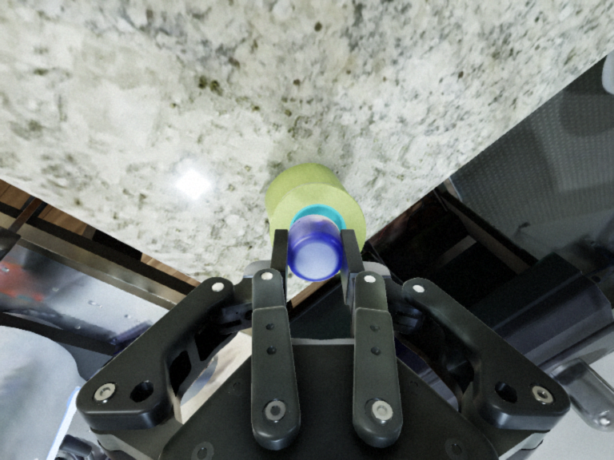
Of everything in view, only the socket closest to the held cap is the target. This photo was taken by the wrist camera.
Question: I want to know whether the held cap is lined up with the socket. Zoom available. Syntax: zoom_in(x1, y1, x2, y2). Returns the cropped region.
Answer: zoom_in(270, 160, 370, 260)
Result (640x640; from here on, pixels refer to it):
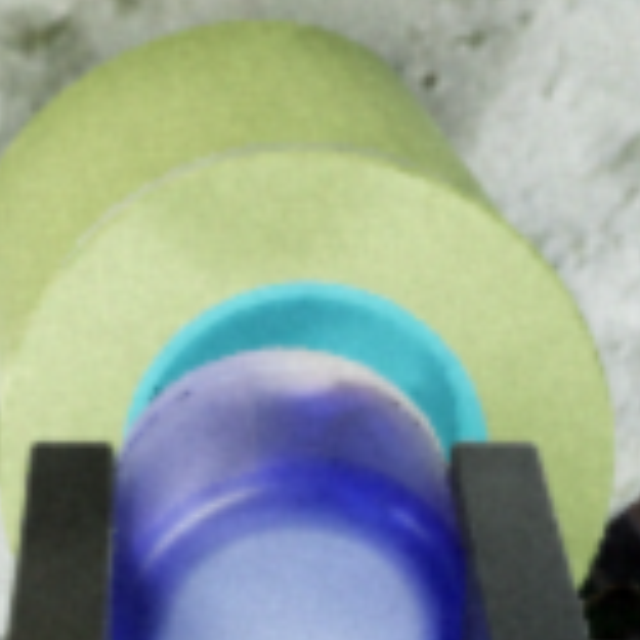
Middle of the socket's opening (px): (305, 462)
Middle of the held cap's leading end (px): (279, 503)
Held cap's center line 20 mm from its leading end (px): (290, 618)
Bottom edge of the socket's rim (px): (304, 623)
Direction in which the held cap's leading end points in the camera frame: [-0.03, -0.44, 0.90]
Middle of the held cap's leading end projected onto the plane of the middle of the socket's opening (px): (271, 435)
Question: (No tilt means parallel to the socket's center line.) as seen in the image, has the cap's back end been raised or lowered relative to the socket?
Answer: it's been lowered.
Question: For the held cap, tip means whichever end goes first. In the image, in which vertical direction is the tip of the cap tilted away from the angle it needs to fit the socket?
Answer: Up
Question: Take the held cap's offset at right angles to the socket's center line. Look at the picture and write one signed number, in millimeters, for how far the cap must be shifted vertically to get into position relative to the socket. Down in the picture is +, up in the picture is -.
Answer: +3 mm
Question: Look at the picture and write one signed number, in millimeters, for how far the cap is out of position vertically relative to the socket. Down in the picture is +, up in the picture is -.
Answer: -3 mm
